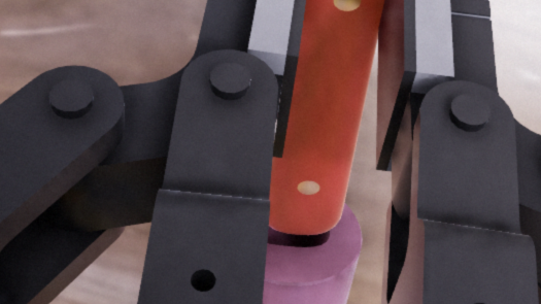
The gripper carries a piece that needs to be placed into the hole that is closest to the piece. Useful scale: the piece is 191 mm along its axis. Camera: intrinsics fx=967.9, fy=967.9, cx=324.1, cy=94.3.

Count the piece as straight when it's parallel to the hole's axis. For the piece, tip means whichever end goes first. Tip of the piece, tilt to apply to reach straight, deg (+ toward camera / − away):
11°
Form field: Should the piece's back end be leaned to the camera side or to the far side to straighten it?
The back end should be leaned 11° to the far side.
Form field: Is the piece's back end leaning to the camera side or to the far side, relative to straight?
The back end leans 11° to the camera side.
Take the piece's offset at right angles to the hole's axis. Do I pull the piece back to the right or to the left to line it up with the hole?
left
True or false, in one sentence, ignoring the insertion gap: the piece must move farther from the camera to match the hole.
True, it must move farther from the camera.
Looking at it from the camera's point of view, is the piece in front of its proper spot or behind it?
front
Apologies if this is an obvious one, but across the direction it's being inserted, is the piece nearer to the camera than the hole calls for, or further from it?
nearer
